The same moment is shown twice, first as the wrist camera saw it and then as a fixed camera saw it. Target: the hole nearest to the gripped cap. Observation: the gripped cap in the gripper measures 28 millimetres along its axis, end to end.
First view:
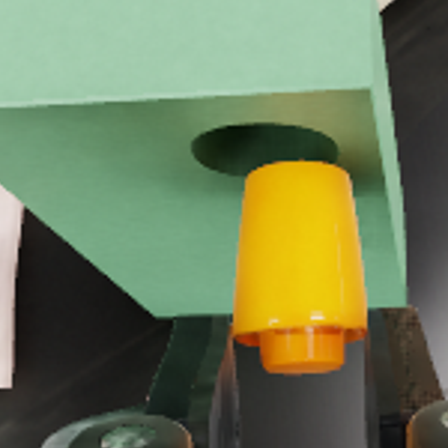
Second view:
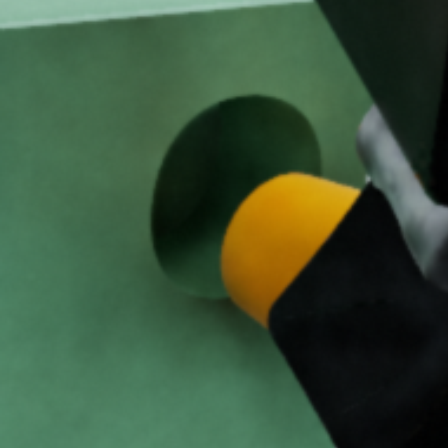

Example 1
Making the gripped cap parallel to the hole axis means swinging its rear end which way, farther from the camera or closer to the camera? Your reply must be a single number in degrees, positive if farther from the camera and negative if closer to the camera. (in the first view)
-1
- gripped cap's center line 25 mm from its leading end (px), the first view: [301, 350]
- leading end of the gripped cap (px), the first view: [297, 177]
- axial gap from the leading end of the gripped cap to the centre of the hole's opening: 2 mm
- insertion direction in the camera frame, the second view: [-0.68, -0.30, 0.67]

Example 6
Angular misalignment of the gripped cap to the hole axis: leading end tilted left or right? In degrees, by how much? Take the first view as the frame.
left, 1°
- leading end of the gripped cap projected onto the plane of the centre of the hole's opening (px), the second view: [264, 237]
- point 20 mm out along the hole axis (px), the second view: [363, 257]
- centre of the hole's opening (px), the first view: [265, 152]

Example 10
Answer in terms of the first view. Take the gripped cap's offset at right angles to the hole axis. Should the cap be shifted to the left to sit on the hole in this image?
Yes

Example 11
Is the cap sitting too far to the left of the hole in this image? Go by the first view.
No
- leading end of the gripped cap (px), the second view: [278, 243]
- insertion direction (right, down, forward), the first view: [-0.02, -0.93, 0.37]
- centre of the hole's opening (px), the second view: [237, 196]
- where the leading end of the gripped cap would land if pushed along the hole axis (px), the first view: [297, 162]

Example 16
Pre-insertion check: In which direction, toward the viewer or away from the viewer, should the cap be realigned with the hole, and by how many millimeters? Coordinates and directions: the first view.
Toward the viewer, 4 mm

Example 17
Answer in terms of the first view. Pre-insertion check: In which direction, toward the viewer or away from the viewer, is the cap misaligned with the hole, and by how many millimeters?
Away from the viewer, 4 mm
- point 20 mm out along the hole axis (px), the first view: [263, 290]
